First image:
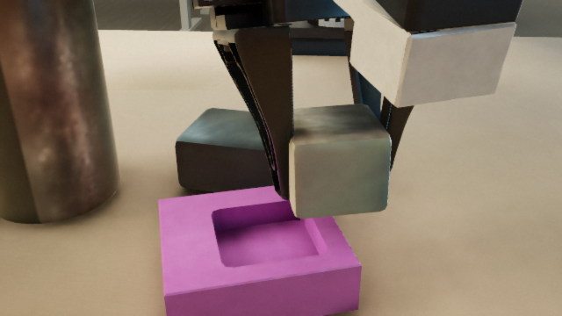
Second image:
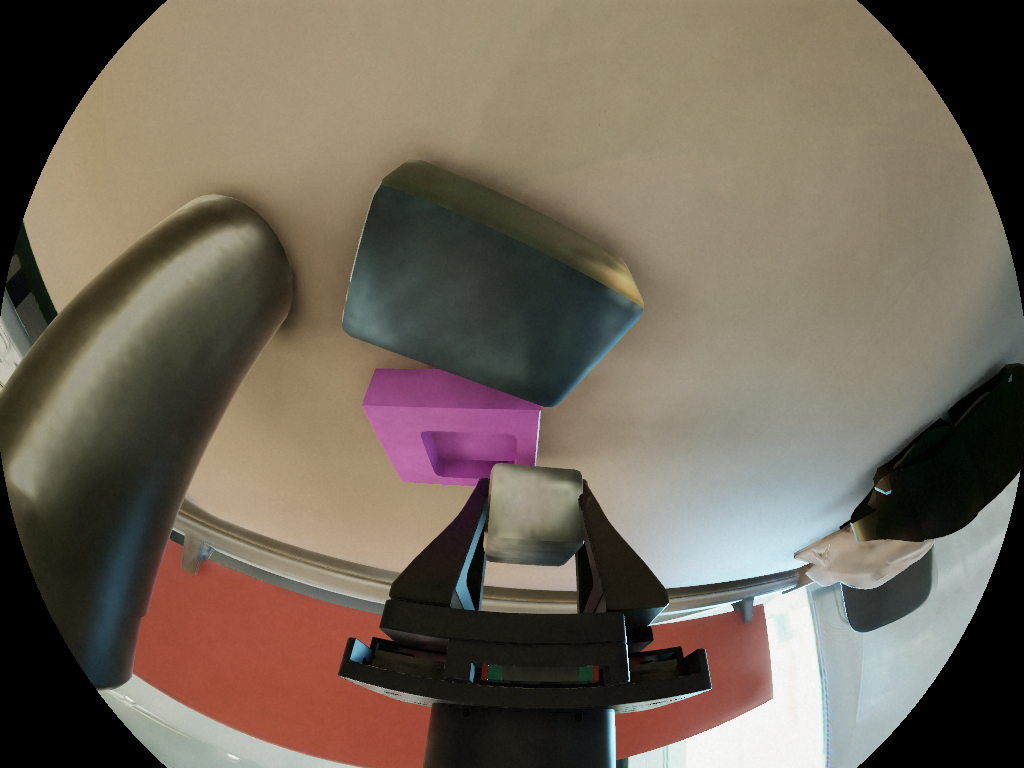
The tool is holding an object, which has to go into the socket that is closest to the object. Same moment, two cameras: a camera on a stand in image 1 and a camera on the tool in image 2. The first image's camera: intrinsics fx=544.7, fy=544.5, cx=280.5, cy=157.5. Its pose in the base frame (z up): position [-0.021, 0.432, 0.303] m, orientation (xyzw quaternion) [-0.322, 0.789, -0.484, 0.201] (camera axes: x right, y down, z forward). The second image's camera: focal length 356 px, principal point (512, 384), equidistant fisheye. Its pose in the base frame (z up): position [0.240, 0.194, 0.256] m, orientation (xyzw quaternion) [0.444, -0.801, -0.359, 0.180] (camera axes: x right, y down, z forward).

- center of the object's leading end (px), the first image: (332, 194)
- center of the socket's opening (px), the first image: (266, 230)
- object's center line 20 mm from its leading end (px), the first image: (332, 153)
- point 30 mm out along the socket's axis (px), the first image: (265, 170)
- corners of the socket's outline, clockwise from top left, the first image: (210, 210), (302, 198), (330, 253), (222, 269)
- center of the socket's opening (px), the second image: (471, 457)
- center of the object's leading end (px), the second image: (532, 484)
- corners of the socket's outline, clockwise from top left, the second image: (418, 430), (516, 433), (516, 479), (436, 476)
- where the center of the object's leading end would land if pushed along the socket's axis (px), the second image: (532, 459)
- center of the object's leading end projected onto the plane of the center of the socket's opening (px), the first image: (331, 221)
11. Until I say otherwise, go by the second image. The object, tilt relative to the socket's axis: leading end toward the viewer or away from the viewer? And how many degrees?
away, 1 deg
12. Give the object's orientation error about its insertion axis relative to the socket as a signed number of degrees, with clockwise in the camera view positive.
6°
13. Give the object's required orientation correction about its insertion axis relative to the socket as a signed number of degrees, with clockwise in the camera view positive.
-6°
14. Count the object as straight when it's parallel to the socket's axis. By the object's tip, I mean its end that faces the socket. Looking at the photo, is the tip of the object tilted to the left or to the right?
To the right.
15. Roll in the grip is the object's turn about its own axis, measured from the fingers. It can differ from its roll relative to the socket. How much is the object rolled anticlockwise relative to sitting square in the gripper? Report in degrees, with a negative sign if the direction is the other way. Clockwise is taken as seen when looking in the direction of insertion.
-8
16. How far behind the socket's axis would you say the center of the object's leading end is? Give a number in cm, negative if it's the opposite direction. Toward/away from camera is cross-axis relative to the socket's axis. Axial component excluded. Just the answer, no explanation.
-0.2
